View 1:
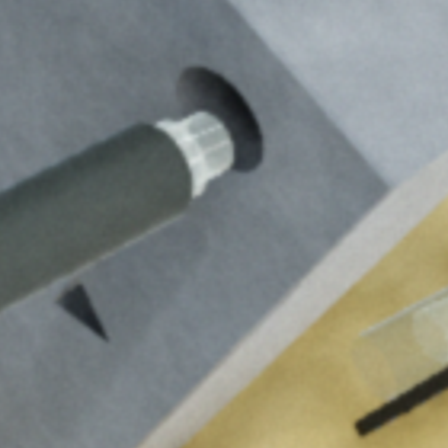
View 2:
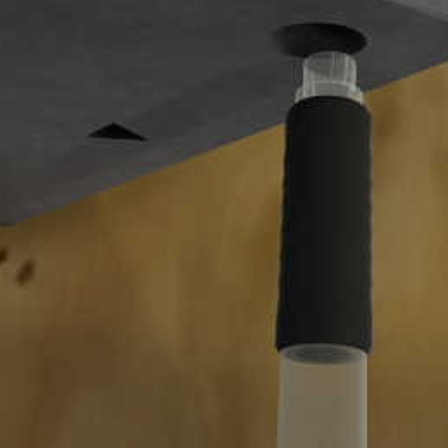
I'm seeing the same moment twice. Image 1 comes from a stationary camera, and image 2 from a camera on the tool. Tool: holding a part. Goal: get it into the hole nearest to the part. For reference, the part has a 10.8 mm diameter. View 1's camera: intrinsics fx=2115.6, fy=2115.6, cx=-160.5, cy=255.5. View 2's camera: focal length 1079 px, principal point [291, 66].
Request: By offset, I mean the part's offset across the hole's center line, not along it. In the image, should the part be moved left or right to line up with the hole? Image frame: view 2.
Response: Left
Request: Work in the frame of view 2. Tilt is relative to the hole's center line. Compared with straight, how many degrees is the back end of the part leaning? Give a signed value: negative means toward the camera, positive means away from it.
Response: -8°
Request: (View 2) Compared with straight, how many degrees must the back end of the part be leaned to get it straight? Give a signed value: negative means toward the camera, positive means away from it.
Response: +8°
